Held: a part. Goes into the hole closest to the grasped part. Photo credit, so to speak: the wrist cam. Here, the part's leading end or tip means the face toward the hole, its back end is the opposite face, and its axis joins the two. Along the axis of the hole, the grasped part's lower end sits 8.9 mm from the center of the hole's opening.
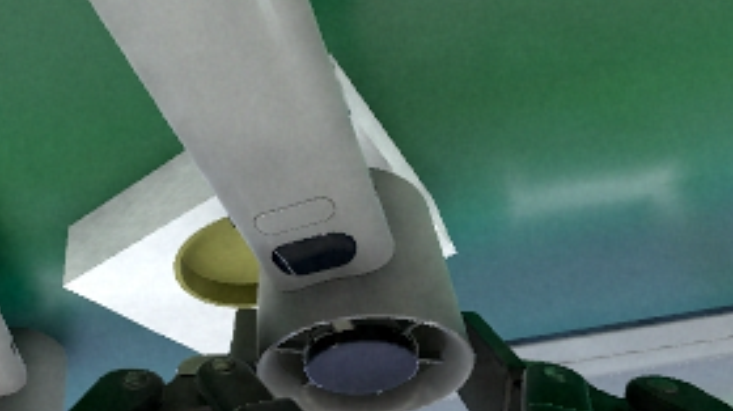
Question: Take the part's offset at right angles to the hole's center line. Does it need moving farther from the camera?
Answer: Yes.
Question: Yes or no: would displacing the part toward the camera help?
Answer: No
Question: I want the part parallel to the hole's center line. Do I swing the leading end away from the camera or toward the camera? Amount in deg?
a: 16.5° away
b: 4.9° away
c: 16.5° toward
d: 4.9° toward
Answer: d
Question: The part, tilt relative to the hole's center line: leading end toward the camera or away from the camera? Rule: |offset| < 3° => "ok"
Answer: Away
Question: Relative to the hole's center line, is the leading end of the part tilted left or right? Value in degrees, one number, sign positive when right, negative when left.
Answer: +6.9
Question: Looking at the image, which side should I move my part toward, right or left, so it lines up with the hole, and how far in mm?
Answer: Left, 33 mm
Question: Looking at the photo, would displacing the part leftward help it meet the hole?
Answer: Yes
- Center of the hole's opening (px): (256, 264)
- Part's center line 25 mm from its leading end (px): (351, 288)
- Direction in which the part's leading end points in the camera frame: [0.02, -0.76, 0.65]
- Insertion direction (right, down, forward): [-0.12, -0.79, 0.60]
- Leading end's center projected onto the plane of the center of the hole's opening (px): (337, 207)
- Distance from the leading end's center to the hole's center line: 40 mm
